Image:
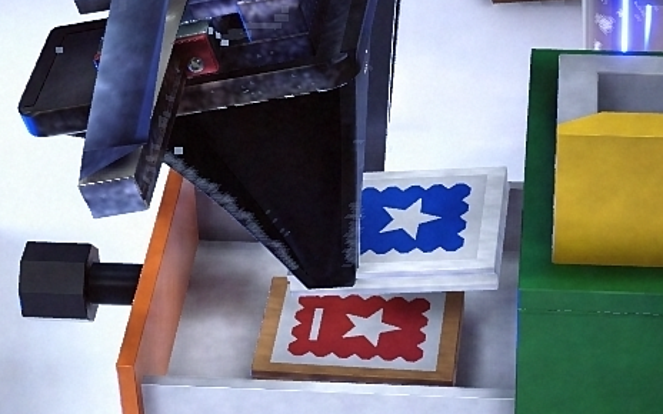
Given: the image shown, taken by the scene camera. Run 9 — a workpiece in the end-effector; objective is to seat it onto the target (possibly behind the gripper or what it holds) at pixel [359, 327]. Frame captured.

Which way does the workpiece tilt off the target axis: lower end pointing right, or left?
right

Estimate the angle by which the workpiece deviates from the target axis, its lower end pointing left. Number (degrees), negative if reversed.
-8

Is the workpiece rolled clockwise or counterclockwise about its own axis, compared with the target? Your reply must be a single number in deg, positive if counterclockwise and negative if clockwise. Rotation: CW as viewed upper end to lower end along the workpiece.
0

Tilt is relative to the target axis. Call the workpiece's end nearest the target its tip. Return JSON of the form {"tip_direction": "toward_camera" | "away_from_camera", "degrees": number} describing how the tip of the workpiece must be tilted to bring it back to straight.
{"tip_direction": "toward_camera", "degrees": 3}

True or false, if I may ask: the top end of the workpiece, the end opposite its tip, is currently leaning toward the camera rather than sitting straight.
True

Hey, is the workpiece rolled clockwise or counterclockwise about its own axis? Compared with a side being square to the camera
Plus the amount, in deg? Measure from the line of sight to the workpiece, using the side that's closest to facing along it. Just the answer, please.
13° clockwise
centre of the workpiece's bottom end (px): (402, 241)
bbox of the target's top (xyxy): [248, 275, 465, 382]
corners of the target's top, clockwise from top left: (273, 275), (465, 286), (451, 382), (248, 369)
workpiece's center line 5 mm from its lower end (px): (399, 223)
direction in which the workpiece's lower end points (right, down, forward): [0.16, 0.74, 0.66]
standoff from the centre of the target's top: 22 mm
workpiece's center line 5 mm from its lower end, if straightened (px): (402, 221)
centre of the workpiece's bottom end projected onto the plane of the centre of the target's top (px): (404, 326)
